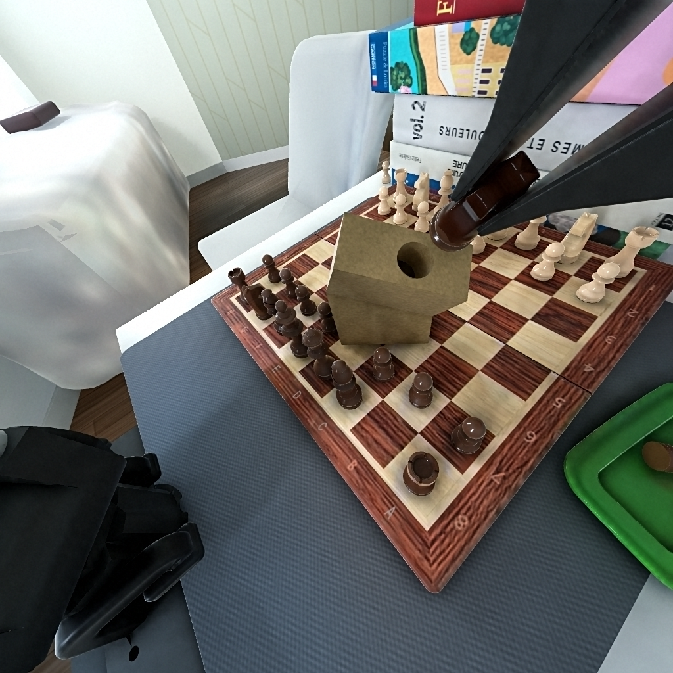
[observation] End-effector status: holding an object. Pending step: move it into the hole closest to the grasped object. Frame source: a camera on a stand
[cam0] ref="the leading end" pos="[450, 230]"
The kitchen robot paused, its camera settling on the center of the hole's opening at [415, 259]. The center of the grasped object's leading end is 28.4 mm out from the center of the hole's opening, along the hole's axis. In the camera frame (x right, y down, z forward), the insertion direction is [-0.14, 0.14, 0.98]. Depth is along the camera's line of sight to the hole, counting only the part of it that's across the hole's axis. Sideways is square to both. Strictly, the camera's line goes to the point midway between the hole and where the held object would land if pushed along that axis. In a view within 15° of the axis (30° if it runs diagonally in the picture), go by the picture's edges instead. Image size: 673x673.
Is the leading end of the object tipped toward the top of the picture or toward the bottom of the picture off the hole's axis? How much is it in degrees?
2 degrees up
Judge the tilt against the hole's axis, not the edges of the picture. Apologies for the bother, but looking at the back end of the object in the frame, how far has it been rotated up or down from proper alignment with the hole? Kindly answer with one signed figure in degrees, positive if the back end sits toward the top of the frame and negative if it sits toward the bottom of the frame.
-2°
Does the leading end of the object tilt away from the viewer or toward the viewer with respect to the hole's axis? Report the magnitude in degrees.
8 degrees away
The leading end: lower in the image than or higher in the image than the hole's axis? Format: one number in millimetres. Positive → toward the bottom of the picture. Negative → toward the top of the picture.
+1
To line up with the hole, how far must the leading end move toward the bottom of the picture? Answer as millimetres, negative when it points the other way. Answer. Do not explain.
-1
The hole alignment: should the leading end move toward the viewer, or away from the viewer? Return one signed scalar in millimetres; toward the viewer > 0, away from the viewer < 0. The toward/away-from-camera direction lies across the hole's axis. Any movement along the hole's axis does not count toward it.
+2
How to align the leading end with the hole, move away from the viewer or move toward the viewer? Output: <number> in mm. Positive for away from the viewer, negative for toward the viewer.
-2
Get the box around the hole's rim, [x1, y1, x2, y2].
[397, 241, 433, 278]
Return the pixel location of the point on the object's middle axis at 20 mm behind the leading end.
[480, 204]
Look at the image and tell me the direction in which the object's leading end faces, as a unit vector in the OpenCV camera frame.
[-0.06, 0.02, 1.00]
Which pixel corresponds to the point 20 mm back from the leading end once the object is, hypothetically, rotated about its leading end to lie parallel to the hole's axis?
[484, 197]
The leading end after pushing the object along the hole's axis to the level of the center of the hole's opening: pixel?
[419, 259]
